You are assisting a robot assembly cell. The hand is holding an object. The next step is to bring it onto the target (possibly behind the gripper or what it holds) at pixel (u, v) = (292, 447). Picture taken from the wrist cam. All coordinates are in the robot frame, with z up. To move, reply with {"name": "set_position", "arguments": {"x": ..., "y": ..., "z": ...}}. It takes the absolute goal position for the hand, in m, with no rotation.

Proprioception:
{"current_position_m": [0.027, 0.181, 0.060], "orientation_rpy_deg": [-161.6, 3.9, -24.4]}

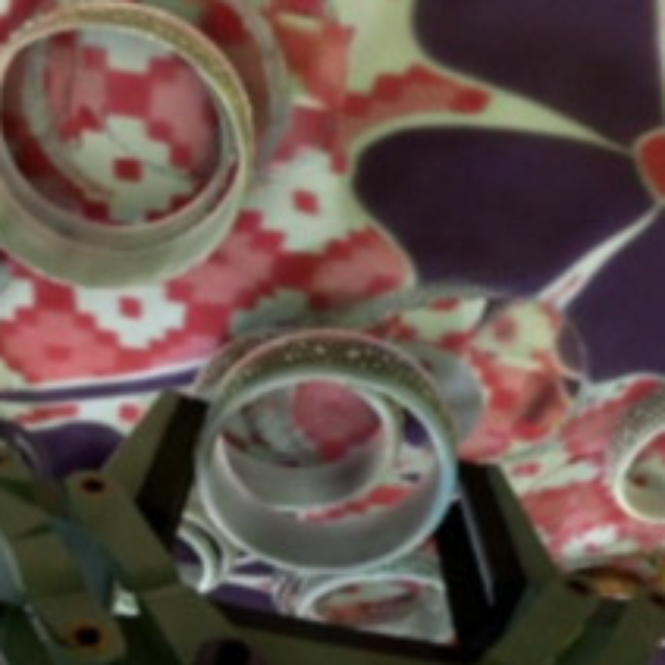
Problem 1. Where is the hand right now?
[0.027, 0.181, 0.060]
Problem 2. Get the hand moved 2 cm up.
{"name": "set_position", "arguments": {"x": 0.027, "y": 0.181, "z": 0.080}}
